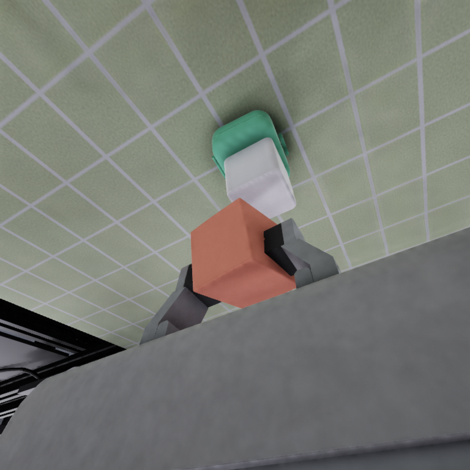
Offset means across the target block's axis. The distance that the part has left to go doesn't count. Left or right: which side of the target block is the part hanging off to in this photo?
left

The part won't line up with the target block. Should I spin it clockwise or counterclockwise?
Spin it 16° clockwise.

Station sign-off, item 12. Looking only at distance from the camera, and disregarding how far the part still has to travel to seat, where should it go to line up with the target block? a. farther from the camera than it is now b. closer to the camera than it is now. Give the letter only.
a

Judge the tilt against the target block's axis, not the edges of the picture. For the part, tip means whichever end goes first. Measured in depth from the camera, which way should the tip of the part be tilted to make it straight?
Away from the camera

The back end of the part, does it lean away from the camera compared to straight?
Yes

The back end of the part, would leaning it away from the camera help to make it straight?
No

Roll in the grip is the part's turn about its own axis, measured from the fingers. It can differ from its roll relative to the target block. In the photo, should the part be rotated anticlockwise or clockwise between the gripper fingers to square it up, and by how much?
It should be rotated 12° clockwise between the fingers.

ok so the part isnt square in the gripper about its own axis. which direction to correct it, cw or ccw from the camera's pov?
cw
